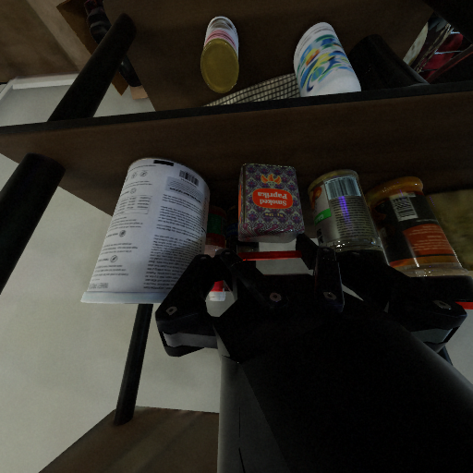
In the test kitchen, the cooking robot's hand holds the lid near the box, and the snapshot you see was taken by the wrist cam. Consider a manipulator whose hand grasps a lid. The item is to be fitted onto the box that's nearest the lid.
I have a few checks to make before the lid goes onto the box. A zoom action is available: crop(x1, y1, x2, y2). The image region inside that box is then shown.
crop(210, 170, 340, 300)
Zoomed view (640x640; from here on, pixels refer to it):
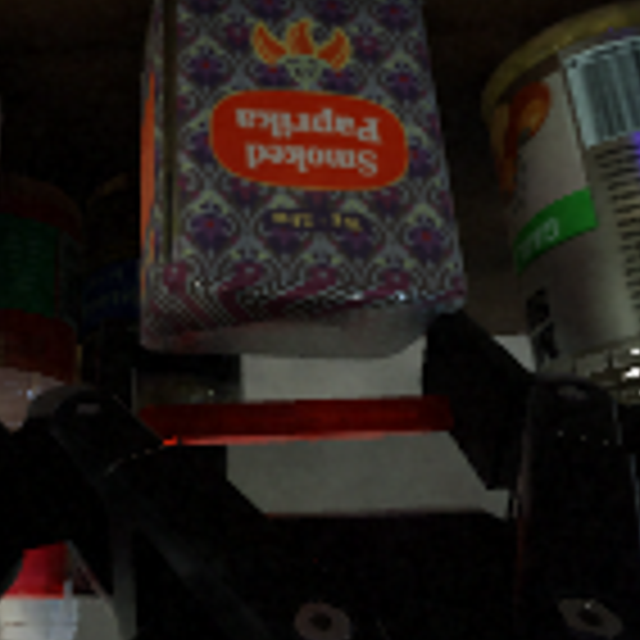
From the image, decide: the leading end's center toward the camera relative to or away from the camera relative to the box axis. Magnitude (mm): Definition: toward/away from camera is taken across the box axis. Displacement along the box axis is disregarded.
Unclear from this view: probably between 4.0 mm away and 16.0 mm away. I'd look again from closer, or from another side.
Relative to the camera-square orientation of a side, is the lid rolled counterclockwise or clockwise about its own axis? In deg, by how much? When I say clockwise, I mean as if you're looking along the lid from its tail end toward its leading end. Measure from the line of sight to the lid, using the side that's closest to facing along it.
Clockwise, 15°
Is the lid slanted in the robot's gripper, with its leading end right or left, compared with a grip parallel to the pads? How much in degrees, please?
Hard to tell from this view: somewhere between 9° left and 25° right. A closer look or another angle would help.
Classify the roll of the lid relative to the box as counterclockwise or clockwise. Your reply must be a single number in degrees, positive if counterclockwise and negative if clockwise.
0
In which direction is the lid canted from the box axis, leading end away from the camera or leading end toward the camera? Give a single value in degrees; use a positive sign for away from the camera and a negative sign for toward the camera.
-11
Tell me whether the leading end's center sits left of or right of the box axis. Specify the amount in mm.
Left, 4.1 mm
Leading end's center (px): (277, 408)
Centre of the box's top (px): (290, 323)
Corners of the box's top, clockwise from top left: (156, 275), (483, 288), (393, 360), (138, 352)
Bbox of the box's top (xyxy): [138, 275, 483, 360]
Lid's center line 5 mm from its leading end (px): (278, 431)
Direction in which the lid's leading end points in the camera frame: [-0.04, -0.98, 0.19]
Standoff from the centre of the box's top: 16.6 mm
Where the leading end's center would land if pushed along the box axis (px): (273, 337)
